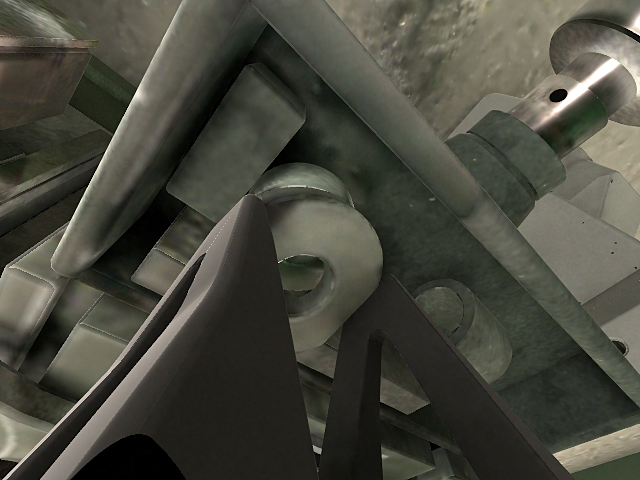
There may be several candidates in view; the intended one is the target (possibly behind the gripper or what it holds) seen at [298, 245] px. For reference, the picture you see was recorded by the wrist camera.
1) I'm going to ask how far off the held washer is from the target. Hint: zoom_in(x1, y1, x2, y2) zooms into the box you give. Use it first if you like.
zoom_in(140, 100, 400, 360)
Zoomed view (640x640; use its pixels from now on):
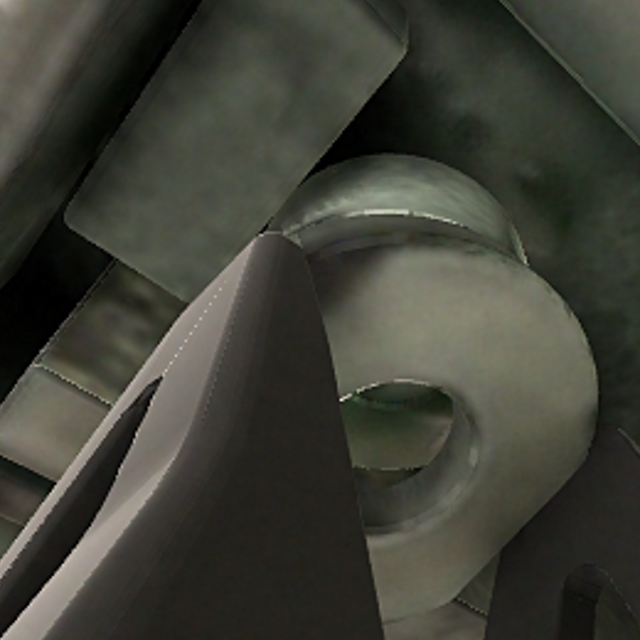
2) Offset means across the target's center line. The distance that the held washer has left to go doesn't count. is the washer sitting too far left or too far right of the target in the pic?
too far left
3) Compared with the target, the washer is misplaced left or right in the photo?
Left
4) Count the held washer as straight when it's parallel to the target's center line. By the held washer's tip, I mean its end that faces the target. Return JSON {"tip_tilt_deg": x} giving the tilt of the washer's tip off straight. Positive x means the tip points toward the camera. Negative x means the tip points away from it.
{"tip_tilt_deg": -6.8}
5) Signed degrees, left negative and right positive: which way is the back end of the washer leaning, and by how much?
+15.0°
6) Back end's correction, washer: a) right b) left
b
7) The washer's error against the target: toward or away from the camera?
Toward
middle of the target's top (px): x=390, y=357
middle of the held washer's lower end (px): x=374, y=422
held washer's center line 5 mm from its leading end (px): x=385, y=449
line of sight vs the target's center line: 34.4 degrees
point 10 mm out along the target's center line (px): x=388, y=406
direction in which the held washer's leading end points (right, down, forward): [-0.30, -0.45, 0.84]
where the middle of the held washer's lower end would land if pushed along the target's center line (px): x=380, y=339
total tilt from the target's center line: 16.4 degrees
